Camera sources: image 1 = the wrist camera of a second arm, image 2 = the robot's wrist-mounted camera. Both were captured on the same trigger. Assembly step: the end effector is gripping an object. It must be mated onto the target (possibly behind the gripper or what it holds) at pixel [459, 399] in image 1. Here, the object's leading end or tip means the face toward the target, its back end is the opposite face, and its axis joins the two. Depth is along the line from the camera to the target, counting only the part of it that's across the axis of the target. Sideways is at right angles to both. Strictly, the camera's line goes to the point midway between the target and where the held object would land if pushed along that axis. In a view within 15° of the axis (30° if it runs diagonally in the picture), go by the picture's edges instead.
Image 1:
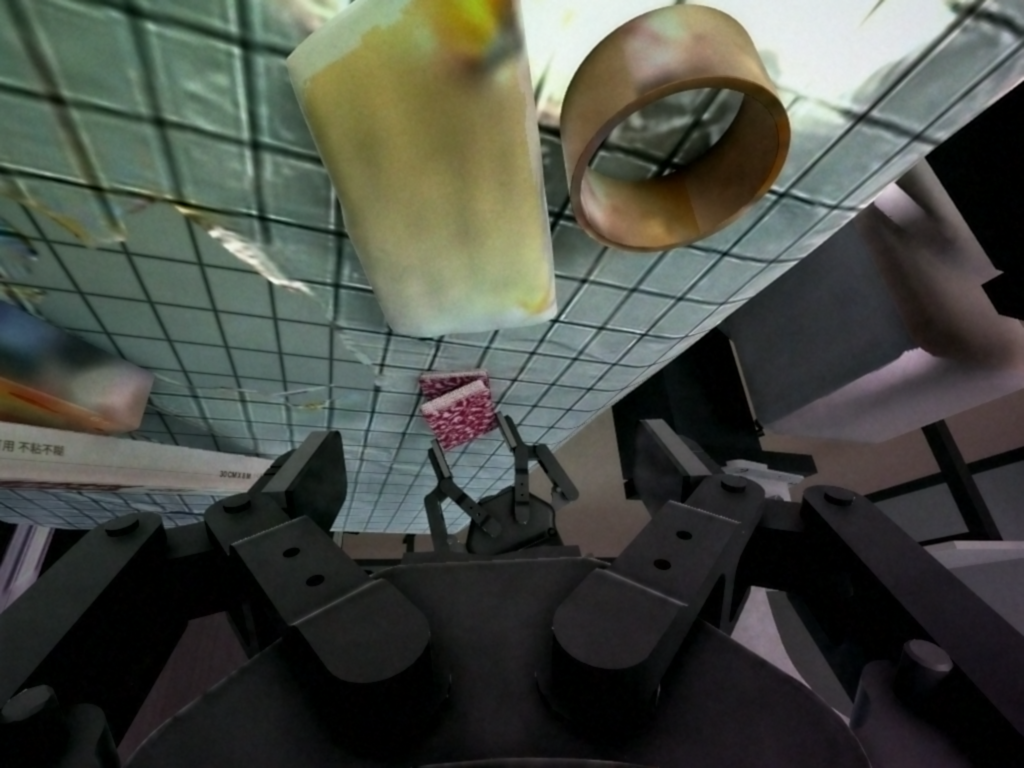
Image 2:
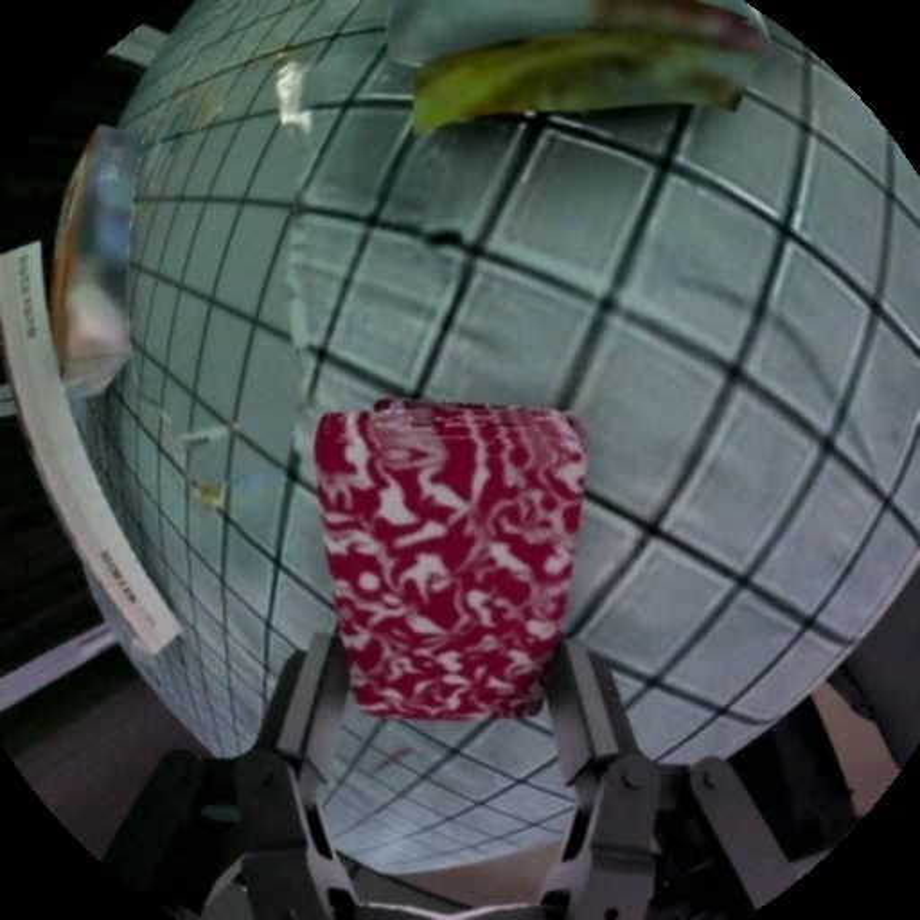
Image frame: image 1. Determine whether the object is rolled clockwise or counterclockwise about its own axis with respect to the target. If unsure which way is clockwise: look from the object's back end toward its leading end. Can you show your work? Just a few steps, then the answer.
Across its leading end, its midline runs from (430, 426) to (488, 400)
Matched to the target, that would run from (429, 426) to (488, 401)
So it's rolled about 2° counterclockwise
Final answer: counterclockwise
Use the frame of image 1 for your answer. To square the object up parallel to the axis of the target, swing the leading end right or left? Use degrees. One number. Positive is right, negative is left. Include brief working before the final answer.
Leading end at (459, 413)
10 mm back along its center line: (463, 422)
If it were straight, that would be at (459, 423)
The difference has a component of 4.0 px right
At about 1.11 px/mm, that's 4.0 / 1.11 = 3.6 mm
Its back end leans asin(3.6 / 10) = 21° that way, so its leading end points left
Final answer: 21
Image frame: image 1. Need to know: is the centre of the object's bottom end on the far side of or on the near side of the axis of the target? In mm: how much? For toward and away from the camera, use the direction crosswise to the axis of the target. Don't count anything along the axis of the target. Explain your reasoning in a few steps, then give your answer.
Image 1: leading end at (459, 413), target at (459, 399)
Image 2: leading end at (445, 582), target at (462, 557)
Let g be the gap along the axis, d the offset away from image 1's camera, and s the offset to the right in image 1
s ≈ 0.4 mm
In image 1 it looks 12.8 mm out along the axis: 0.9 g + 0.44 d = 12.8
In image 2 it looks 7.9 mm out along the axis: 0.56 g + 0.77 d - 0.3 s = 7.9
Solving: g = 14.2 mm, d = 0.1 mm
Final answer: 0.1 mm to the far side
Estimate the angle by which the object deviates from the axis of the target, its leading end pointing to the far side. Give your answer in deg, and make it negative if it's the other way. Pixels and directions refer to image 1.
4
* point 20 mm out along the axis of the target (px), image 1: (459, 419)
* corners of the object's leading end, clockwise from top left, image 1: (417, 406), (481, 378), (494, 419), (440, 443)
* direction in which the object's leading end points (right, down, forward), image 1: [-0.41, -0.79, 0.45]
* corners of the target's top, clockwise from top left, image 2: (371, 397), (583, 411), (540, 683), (384, 641)
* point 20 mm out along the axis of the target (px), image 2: (434, 592)
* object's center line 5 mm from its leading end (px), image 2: (444, 593)
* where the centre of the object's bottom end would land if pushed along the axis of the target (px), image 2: (463, 558)
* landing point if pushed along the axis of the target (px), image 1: (459, 399)
